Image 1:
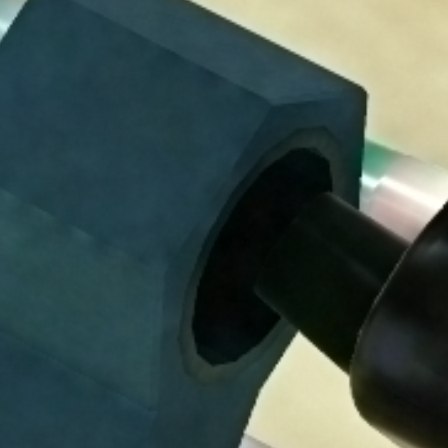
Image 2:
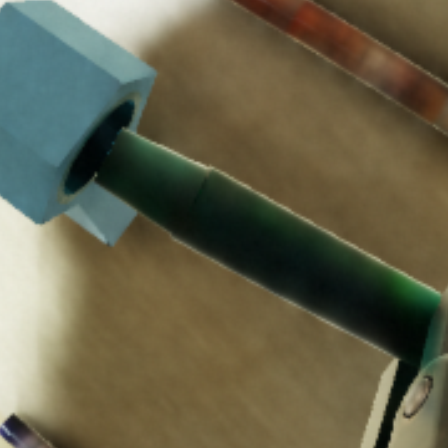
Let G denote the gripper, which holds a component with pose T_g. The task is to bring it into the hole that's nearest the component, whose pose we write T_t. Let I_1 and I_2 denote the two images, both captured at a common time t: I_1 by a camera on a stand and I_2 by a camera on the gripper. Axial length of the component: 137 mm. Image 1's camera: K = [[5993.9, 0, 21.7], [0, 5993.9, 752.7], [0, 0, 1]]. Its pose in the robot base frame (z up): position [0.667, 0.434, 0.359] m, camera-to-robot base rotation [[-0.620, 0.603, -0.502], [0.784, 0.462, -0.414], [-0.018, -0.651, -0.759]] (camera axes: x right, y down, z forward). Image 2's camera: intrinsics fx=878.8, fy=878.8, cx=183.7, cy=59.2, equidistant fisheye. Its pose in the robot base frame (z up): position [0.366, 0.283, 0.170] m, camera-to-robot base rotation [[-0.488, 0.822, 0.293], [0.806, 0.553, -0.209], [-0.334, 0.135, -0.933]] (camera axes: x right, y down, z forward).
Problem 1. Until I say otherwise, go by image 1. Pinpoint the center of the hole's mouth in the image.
[263, 256]

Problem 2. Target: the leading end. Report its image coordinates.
[290, 241]

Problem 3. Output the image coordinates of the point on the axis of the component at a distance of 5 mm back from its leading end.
[345, 282]

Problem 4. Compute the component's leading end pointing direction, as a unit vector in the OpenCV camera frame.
[-0.77, -0.60, 0.22]

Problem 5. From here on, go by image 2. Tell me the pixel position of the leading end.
[106, 154]

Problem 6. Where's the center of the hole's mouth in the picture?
[99, 148]

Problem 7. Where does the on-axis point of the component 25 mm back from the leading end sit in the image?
[257, 239]

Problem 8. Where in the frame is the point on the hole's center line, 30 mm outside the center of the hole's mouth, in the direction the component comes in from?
[270, 267]

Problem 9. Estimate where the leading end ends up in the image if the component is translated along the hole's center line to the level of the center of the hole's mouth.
[96, 146]

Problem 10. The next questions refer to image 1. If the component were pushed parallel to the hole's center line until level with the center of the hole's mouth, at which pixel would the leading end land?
[270, 231]

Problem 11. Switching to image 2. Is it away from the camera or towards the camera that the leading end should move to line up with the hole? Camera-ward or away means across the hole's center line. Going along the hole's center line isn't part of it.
Away

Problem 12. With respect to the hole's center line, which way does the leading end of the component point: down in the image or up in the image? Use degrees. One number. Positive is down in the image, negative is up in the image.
+6

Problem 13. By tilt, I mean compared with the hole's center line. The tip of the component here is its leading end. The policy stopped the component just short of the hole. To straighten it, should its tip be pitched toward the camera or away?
Its tip should be pitched away from the camera.

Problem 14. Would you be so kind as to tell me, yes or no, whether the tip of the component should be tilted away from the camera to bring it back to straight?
Yes

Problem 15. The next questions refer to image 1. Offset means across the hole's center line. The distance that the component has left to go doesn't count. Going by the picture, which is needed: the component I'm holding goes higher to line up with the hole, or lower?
lower

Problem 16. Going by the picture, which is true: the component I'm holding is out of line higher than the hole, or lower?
higher
